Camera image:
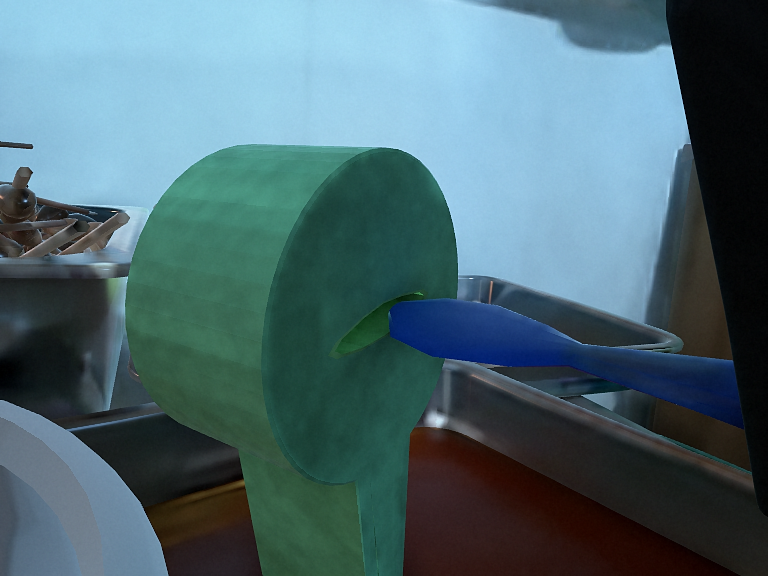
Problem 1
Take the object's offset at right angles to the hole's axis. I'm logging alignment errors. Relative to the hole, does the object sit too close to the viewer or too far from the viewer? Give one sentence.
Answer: It sits too far from the viewer.
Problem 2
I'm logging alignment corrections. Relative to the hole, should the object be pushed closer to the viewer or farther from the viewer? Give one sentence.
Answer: It should be pushed closer to the viewer.
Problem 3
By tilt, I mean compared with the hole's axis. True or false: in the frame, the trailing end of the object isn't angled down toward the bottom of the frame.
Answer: False
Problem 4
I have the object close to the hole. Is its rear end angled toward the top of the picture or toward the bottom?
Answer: Bottom
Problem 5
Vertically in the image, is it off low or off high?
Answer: High
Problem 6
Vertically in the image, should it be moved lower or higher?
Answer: Lower
